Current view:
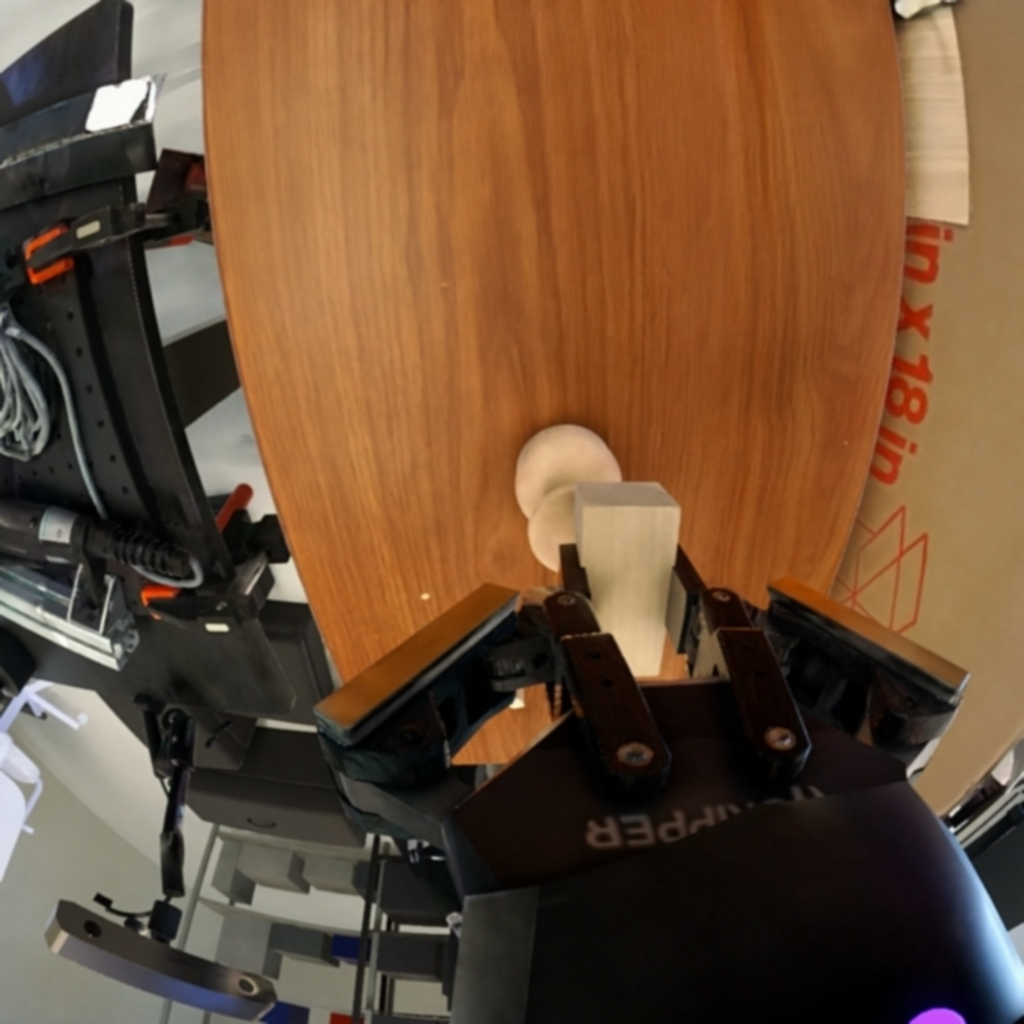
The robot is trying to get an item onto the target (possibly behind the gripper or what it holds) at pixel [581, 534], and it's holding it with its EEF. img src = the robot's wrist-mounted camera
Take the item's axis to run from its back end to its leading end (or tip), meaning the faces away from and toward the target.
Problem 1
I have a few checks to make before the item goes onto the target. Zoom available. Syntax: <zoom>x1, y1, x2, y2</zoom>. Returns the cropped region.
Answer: <zoom>520, 440, 750, 670</zoom>
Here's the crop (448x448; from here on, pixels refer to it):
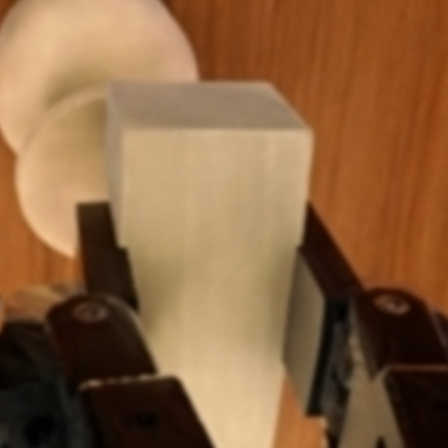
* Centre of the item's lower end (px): (180, 238)
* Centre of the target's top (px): (119, 183)
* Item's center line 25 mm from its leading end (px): (200, 301)
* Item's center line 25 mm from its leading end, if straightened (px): (207, 326)
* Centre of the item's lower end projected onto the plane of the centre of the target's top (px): (165, 191)
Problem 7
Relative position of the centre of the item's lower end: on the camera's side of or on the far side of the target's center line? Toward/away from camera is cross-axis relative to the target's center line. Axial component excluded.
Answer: Far side
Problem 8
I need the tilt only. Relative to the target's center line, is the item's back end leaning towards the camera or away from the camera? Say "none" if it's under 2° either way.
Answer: Towards
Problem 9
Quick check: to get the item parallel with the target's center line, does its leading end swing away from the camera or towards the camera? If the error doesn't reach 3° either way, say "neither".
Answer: Towards
